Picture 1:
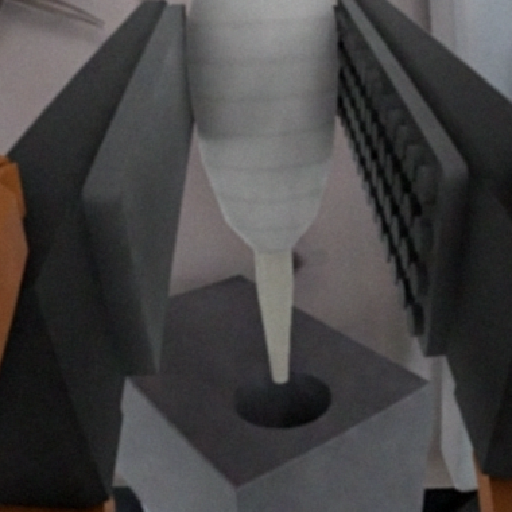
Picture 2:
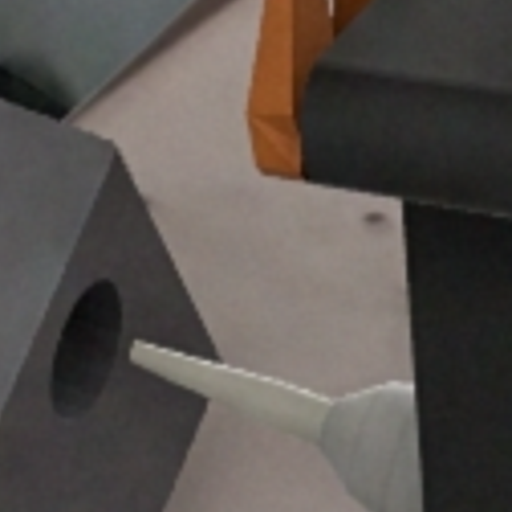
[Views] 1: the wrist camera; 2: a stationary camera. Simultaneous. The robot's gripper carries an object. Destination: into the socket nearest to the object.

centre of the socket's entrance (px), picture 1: (282, 398)
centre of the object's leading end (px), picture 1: (280, 379)
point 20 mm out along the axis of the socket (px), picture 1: (277, 312)
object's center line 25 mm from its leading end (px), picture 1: (273, 261)
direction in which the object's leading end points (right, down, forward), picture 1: [0.04, 0.97, 0.25]
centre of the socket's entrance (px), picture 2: (87, 352)
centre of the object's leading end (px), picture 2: (134, 351)
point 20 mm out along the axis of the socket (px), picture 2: (223, 404)
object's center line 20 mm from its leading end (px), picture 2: (273, 403)
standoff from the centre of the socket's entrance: 6.8 mm
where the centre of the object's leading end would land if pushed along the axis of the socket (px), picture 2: (87, 333)
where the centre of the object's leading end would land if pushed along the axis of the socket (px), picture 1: (282, 407)

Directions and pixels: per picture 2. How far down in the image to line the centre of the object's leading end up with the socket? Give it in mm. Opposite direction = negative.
+2.4

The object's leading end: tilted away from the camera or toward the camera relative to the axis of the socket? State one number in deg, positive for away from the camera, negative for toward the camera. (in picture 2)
-0.2

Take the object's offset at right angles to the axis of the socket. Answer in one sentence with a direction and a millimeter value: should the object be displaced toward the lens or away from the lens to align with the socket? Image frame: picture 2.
It should be displaced 1.8 mm away from the lens.
